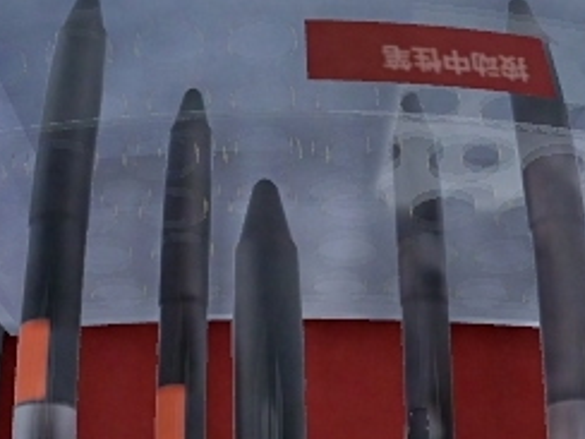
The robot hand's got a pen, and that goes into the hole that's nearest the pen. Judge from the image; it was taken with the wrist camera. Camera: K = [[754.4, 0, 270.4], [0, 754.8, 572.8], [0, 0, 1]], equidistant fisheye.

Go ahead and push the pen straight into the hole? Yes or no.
No. Swing the pen's tail end 3° towards the camera, pivoting on its leading end. Then guide it straight in.
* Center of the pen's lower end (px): (264, 182)
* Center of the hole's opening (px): (262, 156)
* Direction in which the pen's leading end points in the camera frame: [-0.02, -1.00, 0.05]
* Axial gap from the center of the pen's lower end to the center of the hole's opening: 0.0064 m
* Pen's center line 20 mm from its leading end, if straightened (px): (265, 287)
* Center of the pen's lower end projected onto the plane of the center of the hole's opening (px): (264, 152)
